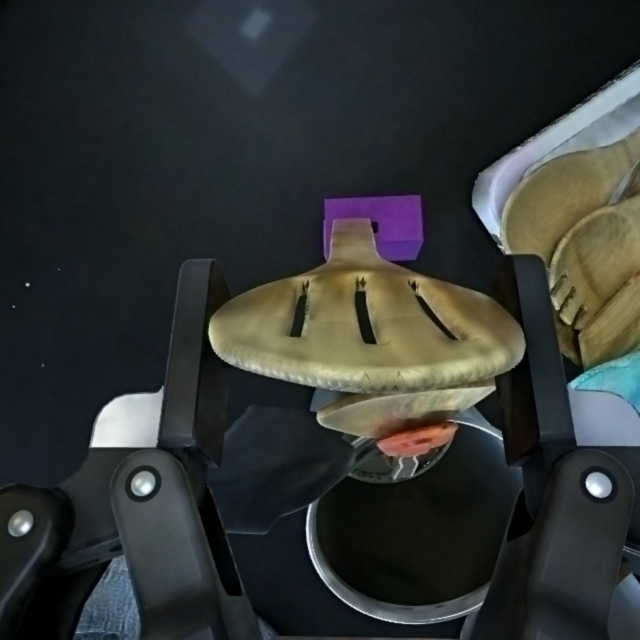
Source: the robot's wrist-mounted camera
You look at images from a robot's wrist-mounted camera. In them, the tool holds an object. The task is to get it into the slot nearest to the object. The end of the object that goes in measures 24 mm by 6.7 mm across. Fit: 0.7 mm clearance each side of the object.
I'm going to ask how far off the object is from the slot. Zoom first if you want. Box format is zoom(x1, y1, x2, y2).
zoom(280, 110, 430, 260)
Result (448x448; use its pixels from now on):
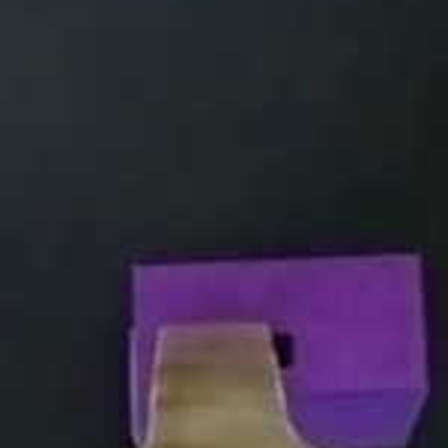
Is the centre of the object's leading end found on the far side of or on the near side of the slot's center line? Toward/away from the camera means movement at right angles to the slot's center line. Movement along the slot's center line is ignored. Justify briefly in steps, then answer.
Leading end at [212, 337], slot at [238, 352]
Gap along the axis ≈ 3.3 mm
Pushed straight in, it lands at [212, 342]
Its miss has a component of 9.0 px to the far side
Scale that way ≈ 4.31 px/mm
Offset = 9.0 / 4.31 = 2.1 mm
Answer: Far side
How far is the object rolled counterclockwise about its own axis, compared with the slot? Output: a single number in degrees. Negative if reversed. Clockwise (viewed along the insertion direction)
-1
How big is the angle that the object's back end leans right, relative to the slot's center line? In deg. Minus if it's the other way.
2
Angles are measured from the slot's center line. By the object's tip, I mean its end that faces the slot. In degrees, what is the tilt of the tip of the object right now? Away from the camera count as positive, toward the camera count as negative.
+24°
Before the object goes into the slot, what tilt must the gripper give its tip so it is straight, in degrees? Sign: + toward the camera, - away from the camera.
+24°
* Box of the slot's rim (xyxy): [180, 332, 296, 372]
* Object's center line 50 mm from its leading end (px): [217, 354]
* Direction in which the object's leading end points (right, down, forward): [0.03, -0.23, 0.97]
